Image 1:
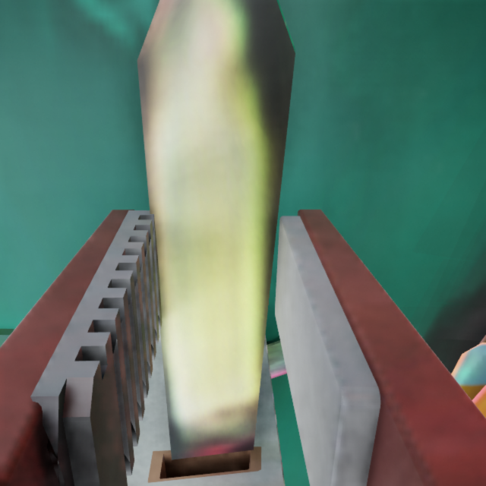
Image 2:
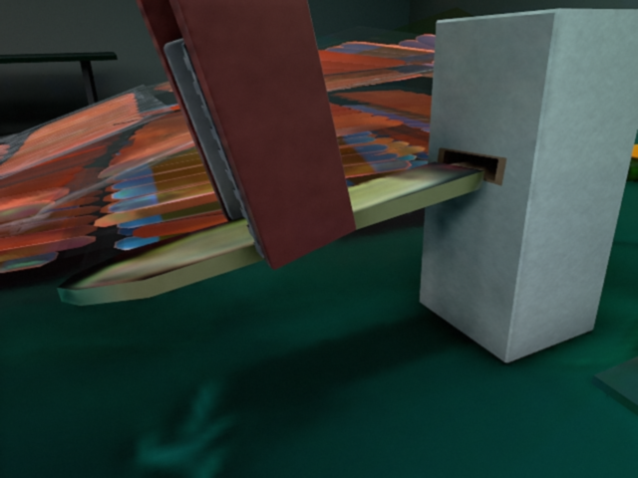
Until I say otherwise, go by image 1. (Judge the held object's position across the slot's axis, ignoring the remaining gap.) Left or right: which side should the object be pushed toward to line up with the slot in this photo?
left

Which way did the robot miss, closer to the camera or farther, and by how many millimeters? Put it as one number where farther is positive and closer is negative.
+2.6 mm

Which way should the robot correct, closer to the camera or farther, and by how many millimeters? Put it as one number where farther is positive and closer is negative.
-2.6 mm

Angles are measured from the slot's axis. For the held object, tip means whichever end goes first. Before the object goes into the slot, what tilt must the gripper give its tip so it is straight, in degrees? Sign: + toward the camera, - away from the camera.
-6.7°

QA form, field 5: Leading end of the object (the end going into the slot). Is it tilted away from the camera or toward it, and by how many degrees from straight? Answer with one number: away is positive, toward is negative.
-6.7°
